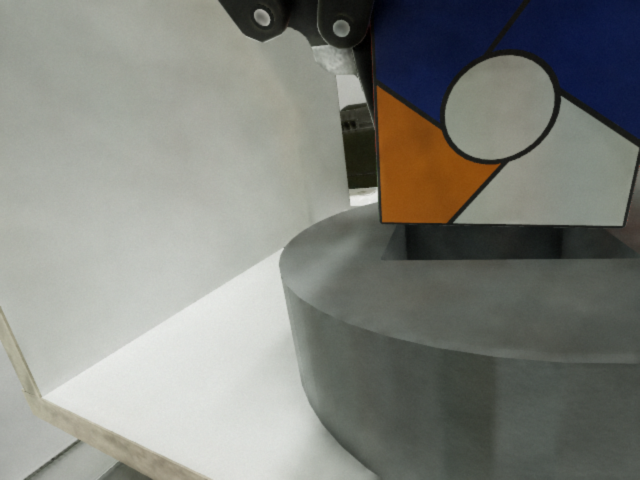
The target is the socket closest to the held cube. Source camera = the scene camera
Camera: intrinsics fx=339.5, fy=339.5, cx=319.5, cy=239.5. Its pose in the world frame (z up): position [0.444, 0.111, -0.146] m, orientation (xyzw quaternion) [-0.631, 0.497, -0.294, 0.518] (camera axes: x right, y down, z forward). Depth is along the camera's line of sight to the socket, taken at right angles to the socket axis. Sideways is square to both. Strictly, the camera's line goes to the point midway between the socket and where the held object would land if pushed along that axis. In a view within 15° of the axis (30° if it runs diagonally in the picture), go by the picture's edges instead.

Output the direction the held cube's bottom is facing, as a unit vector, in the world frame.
[0.04, 0.06, -1.00]
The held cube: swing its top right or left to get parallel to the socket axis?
Left
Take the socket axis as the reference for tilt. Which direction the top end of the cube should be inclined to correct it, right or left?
It should be inclined to the left.
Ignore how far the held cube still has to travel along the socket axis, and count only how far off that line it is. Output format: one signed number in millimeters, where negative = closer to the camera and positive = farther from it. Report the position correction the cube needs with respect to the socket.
-3.3
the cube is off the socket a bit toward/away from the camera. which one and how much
away, 3.3 mm
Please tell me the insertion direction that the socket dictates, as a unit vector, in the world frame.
[0.00, 0.00, -1.00]
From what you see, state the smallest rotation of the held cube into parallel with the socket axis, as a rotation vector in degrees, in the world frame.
[-3, 2, 0]
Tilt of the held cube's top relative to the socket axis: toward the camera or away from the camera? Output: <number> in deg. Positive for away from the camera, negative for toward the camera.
-2
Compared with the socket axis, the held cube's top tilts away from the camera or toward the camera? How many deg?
Toward, 2°
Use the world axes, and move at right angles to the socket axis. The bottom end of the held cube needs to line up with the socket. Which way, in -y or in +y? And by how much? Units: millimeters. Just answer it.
-y, 0.6 mm
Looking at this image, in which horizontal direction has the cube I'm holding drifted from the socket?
To the left.
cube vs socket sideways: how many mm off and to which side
0.8 mm, left
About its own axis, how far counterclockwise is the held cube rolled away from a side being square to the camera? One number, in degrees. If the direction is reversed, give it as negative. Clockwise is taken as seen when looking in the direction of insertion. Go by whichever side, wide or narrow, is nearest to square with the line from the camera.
4
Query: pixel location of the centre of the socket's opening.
(484,226)
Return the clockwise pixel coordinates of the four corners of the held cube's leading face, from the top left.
(405,183), (562,179), (628,230), (378,225)
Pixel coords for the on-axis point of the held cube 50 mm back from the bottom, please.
(493,26)
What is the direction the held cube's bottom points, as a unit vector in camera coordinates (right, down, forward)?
[0.10, 0.93, 0.34]
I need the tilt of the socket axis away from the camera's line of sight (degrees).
73°
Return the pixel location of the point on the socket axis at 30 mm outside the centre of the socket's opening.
(484,131)
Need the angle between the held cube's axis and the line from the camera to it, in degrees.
75°
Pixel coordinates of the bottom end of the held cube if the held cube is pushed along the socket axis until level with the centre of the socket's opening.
(481,223)
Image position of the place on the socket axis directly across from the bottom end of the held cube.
(484,201)
